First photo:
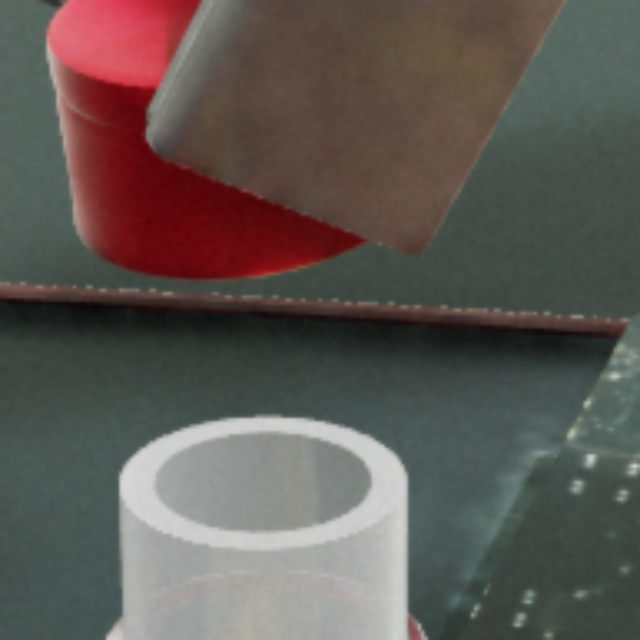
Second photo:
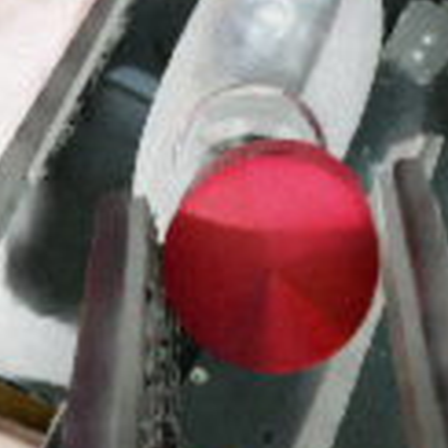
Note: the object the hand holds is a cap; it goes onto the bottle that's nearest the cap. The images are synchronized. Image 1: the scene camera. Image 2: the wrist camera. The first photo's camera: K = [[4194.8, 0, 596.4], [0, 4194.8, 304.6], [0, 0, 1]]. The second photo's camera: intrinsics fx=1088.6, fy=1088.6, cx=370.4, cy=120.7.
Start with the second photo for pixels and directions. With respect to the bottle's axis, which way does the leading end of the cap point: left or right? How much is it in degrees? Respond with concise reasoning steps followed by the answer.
Leading end at (275, 238)
10 mm back along its center line: (273, 253)
If it were straight, that would be at (274, 263)
The difference has a component of 1.6 px left
At about 7.13 px/mm, that's 1.6 / 7.13 = 0.2 mm
Its tail end leans asin(0.2 / 10) = 1° that way, so its leading end points right
Final answer: Right, 1°
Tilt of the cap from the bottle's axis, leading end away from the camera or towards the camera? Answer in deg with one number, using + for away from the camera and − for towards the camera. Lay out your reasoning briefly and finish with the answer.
Leading end at (275, 238)
10 mm back along its center line: (273, 253)
If it were straight, that would be at (274, 263)
The difference has a component of 8.9 px towards the camera
At about 6.69 px/mm, that's 8.9 / 6.69 = 1.3 mm
Its tail end leans asin(1.3 / 10) = 7° that way, so its leading end points away from the camera
Final answer: 7
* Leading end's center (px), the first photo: (252, 197)
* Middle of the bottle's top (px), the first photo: (263, 481)
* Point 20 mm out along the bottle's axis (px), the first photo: (260, 272)
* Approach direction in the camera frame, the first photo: [-0.02, 0.91, 0.42]
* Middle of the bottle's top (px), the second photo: (248, 187)
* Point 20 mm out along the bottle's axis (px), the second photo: (244, 225)
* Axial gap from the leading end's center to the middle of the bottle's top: 24.9 mm
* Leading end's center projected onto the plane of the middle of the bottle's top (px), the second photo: (276, 188)
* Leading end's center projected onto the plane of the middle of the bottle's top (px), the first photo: (256, 456)
